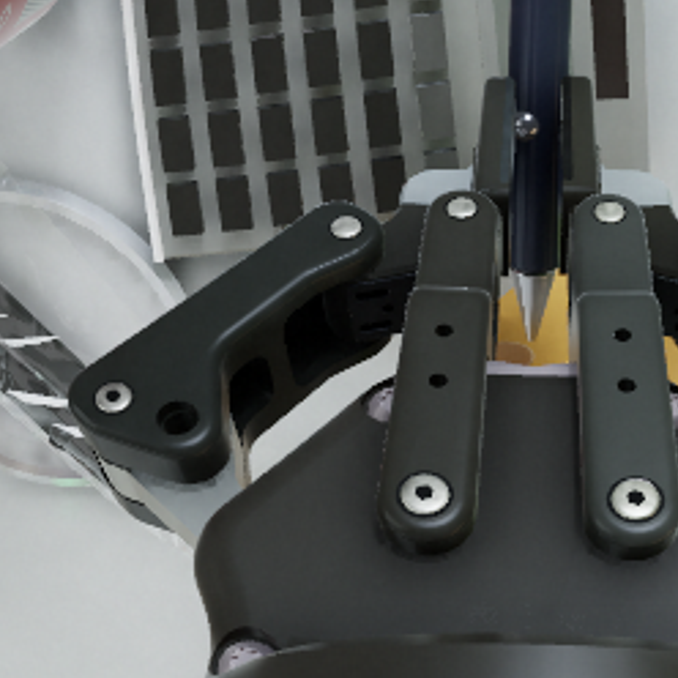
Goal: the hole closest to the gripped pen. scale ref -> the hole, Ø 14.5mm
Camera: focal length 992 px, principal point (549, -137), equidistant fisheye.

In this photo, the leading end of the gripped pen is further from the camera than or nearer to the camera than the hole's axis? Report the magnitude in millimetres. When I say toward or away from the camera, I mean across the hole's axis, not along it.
nearer, 3.0 mm

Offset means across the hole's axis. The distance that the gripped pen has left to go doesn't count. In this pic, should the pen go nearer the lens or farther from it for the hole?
Farther

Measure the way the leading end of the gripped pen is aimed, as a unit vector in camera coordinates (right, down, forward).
[-0.03, 1.00, 0.06]

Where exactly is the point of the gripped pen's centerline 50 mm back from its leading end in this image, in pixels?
(537, 131)

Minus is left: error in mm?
7.4 mm

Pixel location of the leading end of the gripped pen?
(531, 340)

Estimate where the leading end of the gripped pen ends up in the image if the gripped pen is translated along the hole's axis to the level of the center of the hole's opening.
(533, 361)

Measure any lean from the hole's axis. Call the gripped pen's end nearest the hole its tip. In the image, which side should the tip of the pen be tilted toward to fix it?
Right

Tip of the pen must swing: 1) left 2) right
2

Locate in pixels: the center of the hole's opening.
(499, 358)

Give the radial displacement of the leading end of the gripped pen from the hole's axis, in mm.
8.0 mm
